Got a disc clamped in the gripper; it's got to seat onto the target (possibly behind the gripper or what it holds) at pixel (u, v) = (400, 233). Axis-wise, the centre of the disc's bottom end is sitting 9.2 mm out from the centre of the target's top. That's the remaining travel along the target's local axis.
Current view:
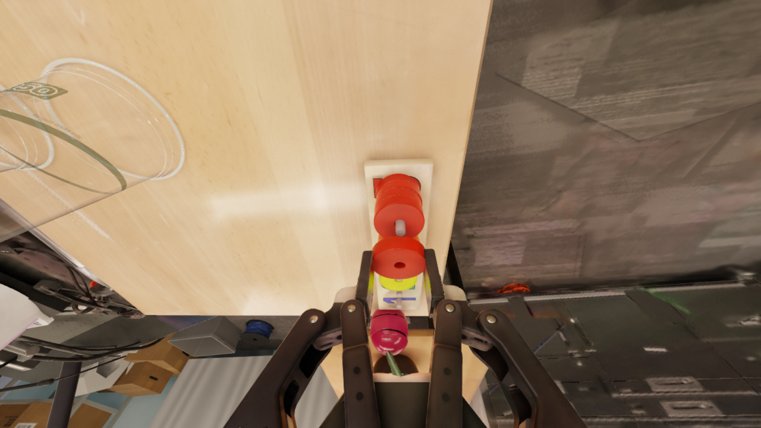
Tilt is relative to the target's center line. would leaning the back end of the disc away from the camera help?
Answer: no
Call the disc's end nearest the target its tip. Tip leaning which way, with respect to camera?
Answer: Toward the camera.
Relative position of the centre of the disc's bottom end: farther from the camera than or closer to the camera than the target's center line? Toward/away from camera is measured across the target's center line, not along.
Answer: farther
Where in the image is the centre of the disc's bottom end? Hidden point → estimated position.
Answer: (398, 252)
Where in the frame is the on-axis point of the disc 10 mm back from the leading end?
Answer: (398, 265)
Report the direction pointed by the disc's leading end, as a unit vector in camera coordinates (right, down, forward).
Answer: [0.04, -0.72, 0.70]
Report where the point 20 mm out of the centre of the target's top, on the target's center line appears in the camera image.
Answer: (401, 254)
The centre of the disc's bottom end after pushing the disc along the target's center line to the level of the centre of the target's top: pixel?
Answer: (398, 243)
